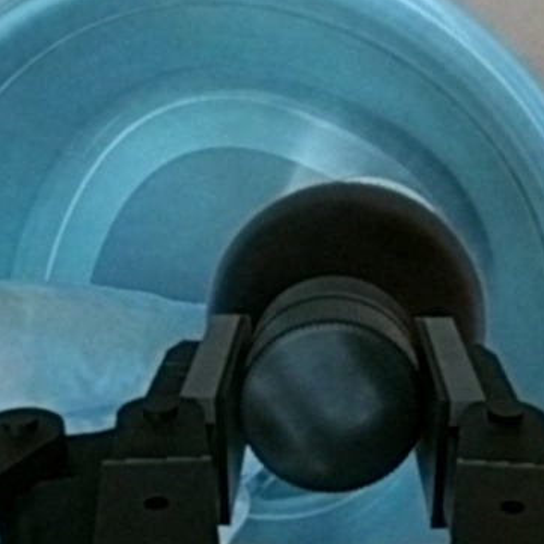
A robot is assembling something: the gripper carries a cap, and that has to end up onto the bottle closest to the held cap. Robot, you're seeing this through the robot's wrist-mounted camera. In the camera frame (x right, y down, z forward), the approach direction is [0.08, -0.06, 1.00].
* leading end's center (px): [331, 376]
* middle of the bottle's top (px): [334, 361]
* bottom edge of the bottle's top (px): [334, 442]
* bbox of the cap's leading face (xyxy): [244, 291, 419, 455]
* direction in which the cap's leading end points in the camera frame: [0.00, -0.14, 0.99]
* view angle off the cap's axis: 19°
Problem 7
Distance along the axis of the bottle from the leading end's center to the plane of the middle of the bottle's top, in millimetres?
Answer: Hard to tell when looking along the axis: probably 8 to 26 mm. A side view would settle it.
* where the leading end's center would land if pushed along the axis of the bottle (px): [336, 361]
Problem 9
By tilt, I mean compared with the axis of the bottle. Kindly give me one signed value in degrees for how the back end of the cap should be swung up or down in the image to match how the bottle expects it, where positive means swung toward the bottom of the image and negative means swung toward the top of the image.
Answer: -5°
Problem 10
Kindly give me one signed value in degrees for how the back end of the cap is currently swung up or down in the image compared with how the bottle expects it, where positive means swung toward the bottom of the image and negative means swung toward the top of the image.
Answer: +5°
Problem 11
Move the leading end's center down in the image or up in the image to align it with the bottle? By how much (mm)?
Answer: up, 0.1 mm
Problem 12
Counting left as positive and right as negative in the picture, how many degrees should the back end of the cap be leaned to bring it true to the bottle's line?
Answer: 5°
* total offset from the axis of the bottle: 0.5 mm
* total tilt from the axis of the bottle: 7°
